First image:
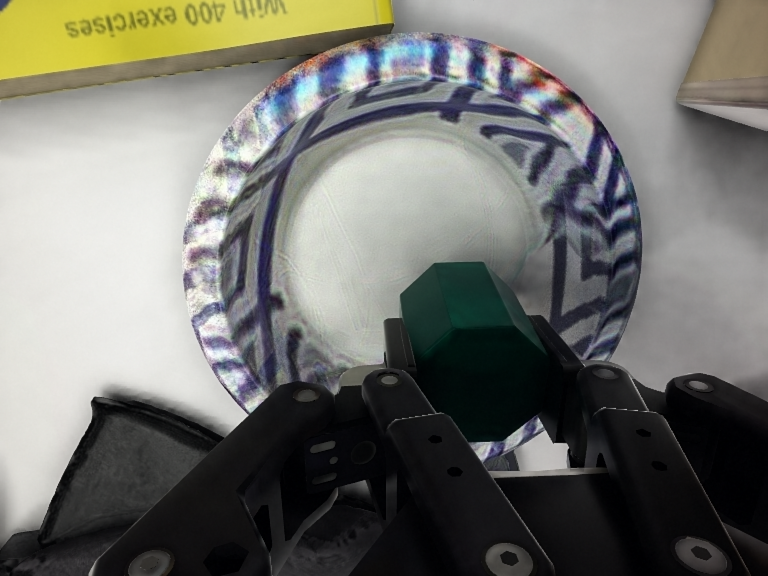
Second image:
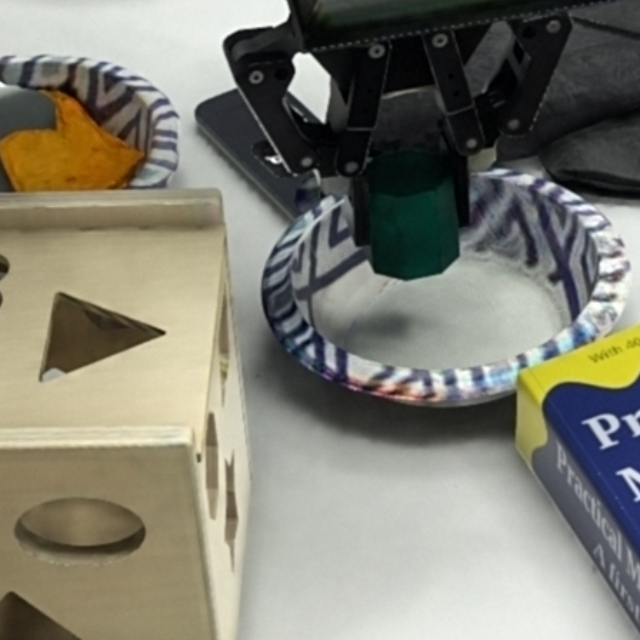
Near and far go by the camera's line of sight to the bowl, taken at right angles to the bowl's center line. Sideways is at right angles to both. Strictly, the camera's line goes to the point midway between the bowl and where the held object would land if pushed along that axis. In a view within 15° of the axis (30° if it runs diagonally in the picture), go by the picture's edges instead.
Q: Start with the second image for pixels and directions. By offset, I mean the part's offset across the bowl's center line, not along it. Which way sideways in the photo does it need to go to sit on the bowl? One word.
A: right
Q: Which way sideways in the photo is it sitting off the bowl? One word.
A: left
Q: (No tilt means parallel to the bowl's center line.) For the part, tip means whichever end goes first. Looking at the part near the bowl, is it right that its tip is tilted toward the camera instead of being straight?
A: Yes
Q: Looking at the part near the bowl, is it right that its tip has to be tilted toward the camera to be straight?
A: No
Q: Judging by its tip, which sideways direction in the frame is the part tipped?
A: Right
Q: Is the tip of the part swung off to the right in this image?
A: Yes.
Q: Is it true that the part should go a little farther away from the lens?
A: No
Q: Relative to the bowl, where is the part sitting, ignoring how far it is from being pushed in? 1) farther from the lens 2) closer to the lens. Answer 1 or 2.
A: 1
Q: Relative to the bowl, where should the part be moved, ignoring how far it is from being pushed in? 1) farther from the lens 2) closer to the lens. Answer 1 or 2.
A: 2
